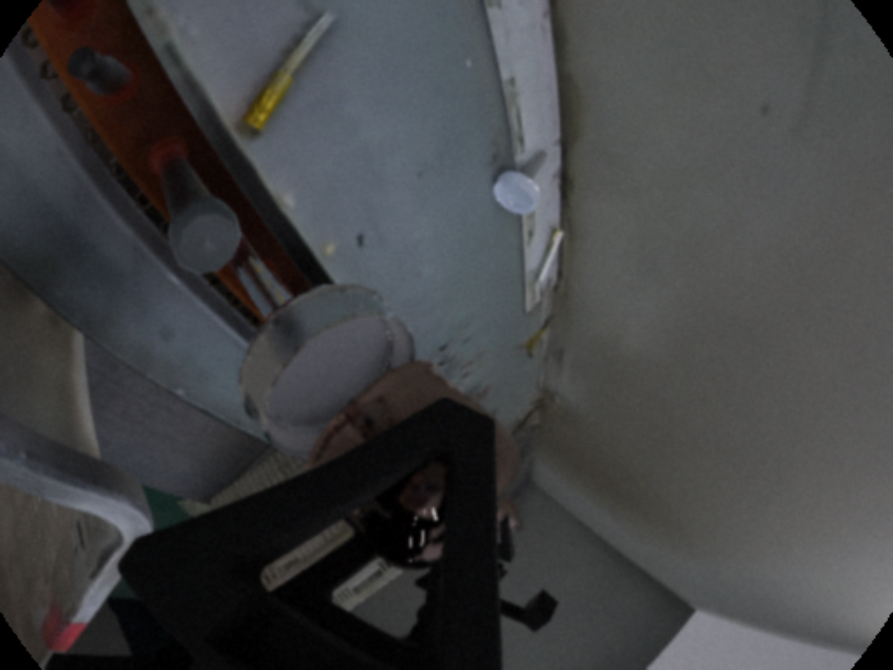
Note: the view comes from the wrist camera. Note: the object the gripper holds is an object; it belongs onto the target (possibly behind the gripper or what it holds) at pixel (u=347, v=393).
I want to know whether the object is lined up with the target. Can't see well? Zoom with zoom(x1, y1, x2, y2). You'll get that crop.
zoom(200, 270, 500, 570)
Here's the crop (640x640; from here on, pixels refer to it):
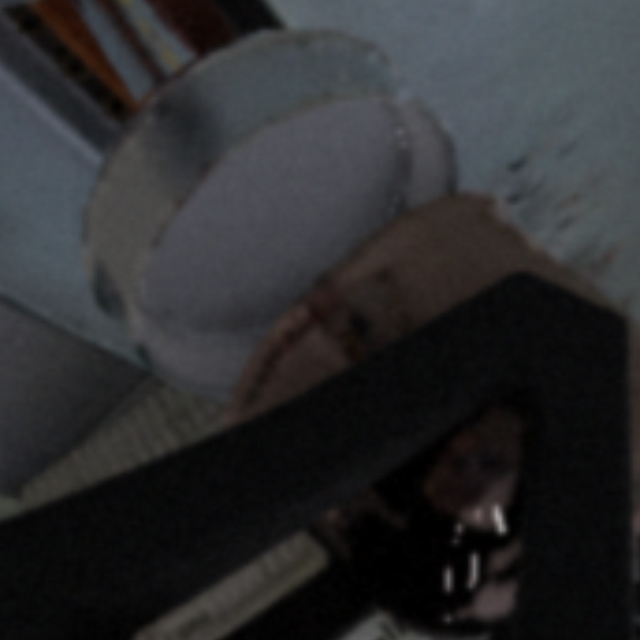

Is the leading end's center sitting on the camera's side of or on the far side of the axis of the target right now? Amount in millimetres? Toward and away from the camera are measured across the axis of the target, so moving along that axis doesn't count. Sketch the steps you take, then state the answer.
Leading end at [377, 340], target at [312, 263]
Gap along the axis ≈ 5.6 mm
Pushed straight on, it lands at [355, 315]
Its miss has a component of 66.8 px away from the camera
Scale that way ≈ 3.79 px/mm
Offset = 66.8 / 3.79 = 17.6 mm
=> 17.6 mm to the far side

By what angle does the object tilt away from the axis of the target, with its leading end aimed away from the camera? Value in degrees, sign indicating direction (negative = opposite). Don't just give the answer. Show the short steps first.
If it were straight, the object would be seen about 63° from end-on
It's seen about 69° from end-on
Its tail end leans 69 - 63 = 6° away from the camera, so its leading end points towards the camera
=> -6

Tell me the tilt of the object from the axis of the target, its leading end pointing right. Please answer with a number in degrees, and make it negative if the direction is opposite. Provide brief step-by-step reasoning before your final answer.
Leading end at [377, 340]
20 mm back along its center line: [472, 435]
If it were straight, that would be at [466, 435]
The difference has a component of 4.7 px right
At about 7.19 px/mm, that's 4.7 / 7.19 = 0.7 mm
Its tail end leans asin(0.7 / 20) = 2° that way, so its leading end points left
=> -2

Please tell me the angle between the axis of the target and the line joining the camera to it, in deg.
55

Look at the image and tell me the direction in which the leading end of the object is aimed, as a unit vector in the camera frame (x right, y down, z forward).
[-0.72, -0.58, 0.39]

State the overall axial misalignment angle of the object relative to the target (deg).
7
